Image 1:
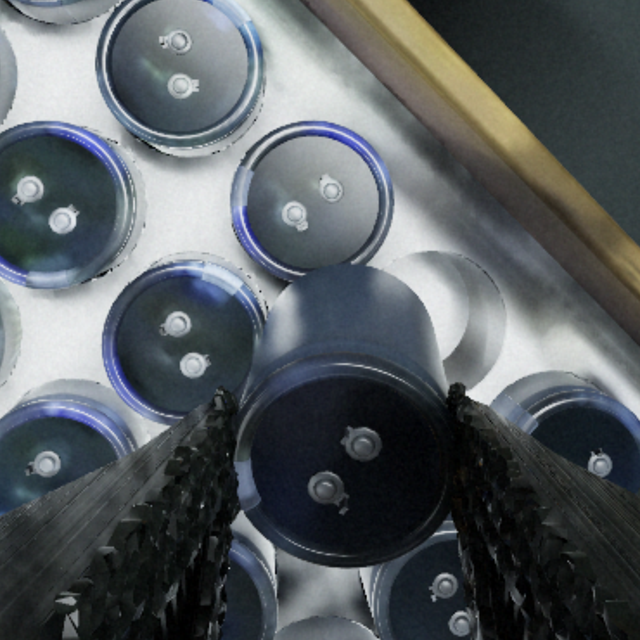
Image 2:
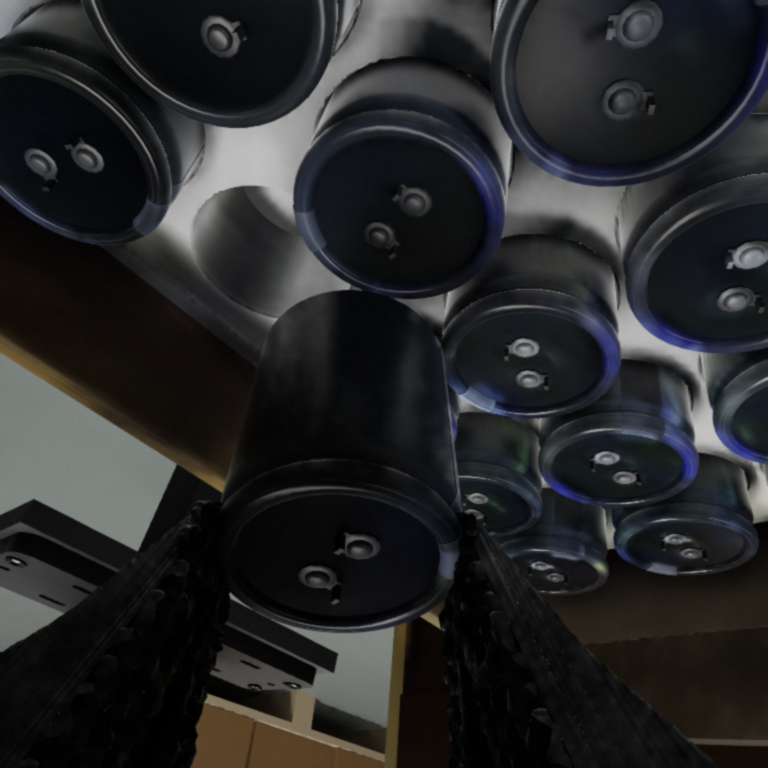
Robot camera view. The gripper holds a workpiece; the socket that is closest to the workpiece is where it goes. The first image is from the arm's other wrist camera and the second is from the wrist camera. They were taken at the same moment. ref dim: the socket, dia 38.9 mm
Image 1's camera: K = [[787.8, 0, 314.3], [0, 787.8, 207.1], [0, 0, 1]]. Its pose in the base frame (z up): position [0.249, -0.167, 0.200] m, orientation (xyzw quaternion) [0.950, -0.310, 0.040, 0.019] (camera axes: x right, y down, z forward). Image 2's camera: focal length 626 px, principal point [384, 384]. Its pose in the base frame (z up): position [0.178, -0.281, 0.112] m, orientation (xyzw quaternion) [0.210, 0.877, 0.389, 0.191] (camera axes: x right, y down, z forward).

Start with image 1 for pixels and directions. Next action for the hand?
Tilt the workpiece's rear end 8 degrees right and 13 degrees up in the image, pivoting on its leading end. Shift the workpiece 25 mm right and 1 mm down in the image. Then push it straight in.
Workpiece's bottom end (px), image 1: [348, 344]
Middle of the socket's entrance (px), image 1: [432, 326]
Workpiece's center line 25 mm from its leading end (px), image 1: [346, 396]
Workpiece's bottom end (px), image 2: [353, 366]
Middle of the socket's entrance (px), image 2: [272, 259]
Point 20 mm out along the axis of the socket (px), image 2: [246, 317]
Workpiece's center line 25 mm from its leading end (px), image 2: [347, 449]
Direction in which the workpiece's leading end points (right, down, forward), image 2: [0.01, -0.62, 0.78]
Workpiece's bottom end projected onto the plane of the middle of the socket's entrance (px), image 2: [376, 280]
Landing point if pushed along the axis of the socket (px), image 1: [334, 324]

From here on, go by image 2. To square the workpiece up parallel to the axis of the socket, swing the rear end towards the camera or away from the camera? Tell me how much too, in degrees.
15 degrees away

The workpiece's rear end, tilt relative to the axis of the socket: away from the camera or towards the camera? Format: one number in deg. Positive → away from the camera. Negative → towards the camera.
-15

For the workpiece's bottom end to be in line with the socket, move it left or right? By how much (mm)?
25 mm left

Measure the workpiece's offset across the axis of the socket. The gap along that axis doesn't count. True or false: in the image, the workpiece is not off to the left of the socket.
True
